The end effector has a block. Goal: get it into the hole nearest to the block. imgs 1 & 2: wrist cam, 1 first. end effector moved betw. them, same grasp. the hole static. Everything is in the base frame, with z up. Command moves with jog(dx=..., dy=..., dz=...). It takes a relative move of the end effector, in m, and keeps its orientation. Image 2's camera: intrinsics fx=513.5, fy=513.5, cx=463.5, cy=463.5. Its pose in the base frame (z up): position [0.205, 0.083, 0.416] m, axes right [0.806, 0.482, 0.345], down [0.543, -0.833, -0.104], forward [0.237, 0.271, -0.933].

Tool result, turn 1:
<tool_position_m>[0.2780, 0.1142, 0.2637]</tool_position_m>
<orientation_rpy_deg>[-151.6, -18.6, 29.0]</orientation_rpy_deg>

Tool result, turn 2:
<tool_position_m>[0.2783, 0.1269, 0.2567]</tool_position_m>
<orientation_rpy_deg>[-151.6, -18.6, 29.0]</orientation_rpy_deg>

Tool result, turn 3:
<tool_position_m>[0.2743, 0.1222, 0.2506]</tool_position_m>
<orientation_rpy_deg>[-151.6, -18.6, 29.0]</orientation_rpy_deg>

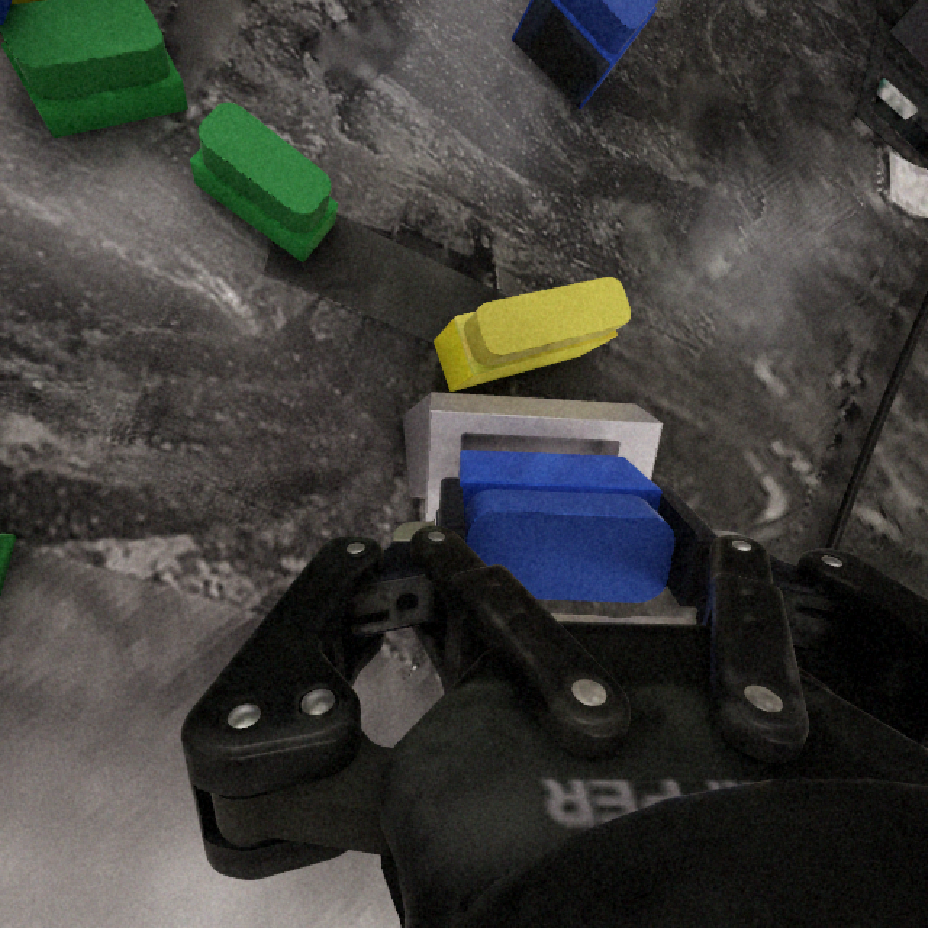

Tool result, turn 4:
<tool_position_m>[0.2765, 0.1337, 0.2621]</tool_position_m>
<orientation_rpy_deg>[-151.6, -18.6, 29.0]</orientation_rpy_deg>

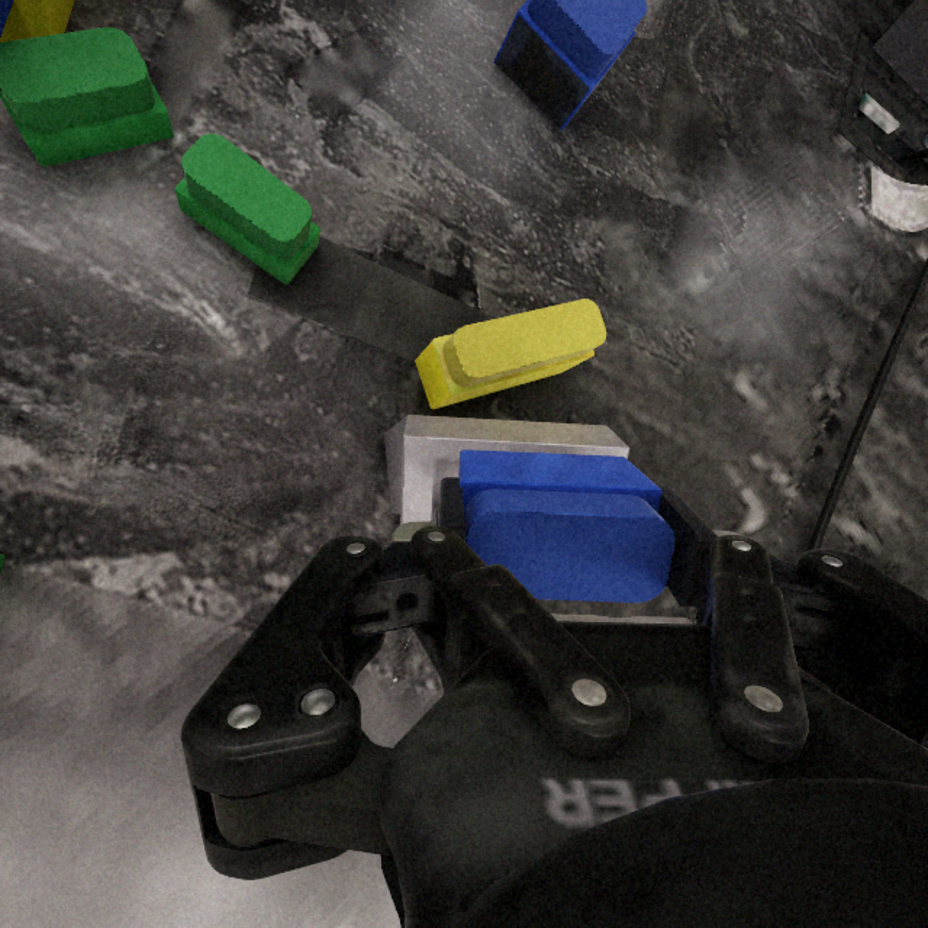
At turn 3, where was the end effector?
[0.2743, 0.1222, 0.2506]
